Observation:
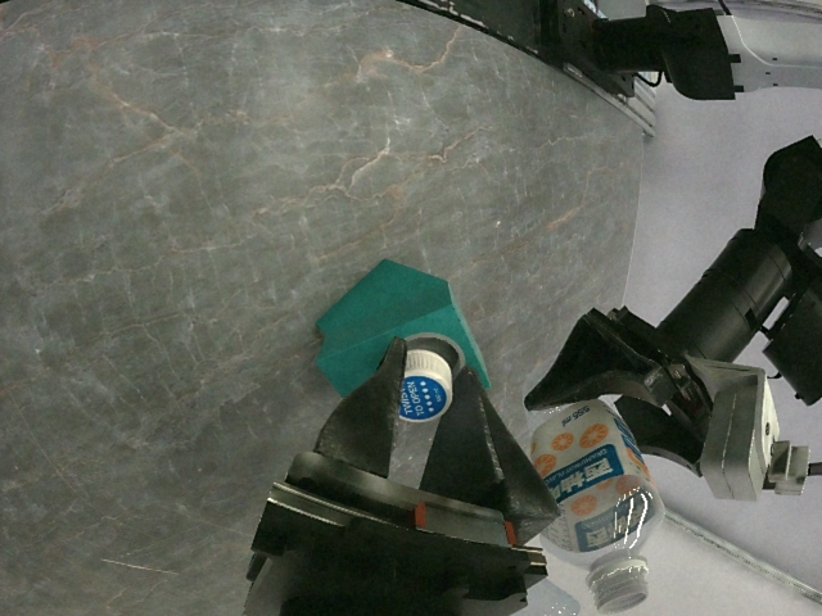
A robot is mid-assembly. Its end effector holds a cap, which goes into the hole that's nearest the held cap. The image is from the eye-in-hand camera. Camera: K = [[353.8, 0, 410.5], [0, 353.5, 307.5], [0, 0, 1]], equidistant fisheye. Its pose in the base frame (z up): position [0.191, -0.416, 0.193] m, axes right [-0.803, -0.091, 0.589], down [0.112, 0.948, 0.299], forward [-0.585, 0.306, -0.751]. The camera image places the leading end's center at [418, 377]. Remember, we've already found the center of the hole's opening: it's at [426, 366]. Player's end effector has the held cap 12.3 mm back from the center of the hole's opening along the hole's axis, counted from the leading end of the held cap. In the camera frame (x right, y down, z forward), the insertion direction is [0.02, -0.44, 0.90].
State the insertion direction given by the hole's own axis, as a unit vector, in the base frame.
[-0.59, -0.14, -0.80]
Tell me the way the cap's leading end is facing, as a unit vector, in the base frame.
[-0.60, -0.13, -0.79]
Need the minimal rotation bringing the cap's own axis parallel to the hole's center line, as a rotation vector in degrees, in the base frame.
[0, -1, 0]
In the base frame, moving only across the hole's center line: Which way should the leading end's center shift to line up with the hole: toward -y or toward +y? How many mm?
1.9 mm +y
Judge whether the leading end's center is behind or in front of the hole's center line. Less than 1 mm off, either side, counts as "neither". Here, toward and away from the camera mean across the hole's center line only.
in front
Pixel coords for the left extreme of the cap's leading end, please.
[385, 377]
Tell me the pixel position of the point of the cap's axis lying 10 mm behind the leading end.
[417, 390]
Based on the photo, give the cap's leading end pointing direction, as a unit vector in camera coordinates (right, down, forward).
[0.03, -0.43, 0.90]
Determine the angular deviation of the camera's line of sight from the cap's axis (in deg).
36.7
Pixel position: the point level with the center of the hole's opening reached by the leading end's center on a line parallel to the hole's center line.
[418, 362]
